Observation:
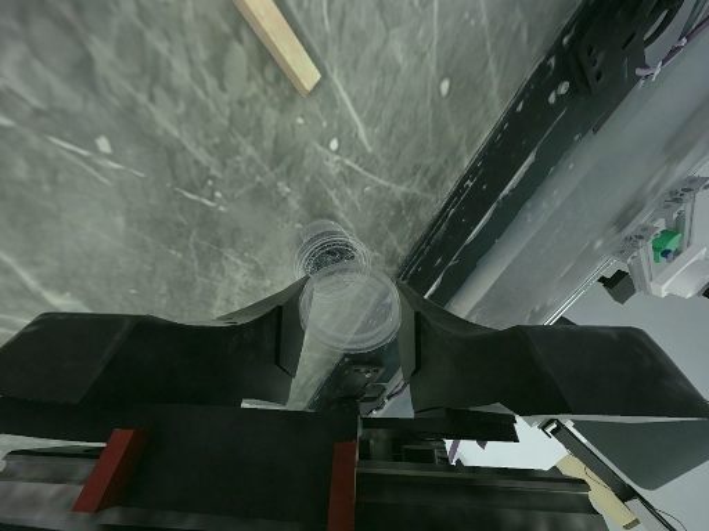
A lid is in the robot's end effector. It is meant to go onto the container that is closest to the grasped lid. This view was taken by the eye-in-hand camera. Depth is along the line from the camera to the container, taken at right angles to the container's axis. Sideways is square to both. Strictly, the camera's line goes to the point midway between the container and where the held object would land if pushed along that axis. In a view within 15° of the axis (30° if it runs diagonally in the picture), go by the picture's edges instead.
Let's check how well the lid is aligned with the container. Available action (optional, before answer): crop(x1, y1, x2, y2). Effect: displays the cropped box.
crop(230, 210, 420, 400)
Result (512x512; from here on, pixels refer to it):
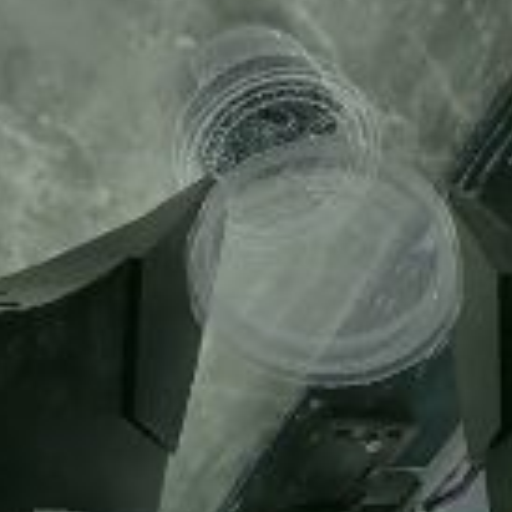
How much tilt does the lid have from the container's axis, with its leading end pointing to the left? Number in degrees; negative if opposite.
-20
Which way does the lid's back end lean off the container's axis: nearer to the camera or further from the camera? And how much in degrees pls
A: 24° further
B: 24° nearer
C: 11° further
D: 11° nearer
D
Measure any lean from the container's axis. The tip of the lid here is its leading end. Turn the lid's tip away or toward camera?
toward
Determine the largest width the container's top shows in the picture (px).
172
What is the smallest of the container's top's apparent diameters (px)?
141
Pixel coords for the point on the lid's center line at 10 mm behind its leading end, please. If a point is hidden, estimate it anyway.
(322, 284)
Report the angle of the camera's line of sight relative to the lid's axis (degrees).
39
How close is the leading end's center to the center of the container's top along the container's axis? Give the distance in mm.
39.6 mm
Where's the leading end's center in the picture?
(325, 254)
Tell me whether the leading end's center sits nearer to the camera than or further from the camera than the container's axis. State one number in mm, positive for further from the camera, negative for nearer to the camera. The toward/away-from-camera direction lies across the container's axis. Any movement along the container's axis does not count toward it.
-0.8
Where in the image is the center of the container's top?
(286, 166)
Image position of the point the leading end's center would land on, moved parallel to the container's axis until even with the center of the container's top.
(279, 167)
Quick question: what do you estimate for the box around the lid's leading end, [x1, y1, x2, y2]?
[195, 139, 456, 347]
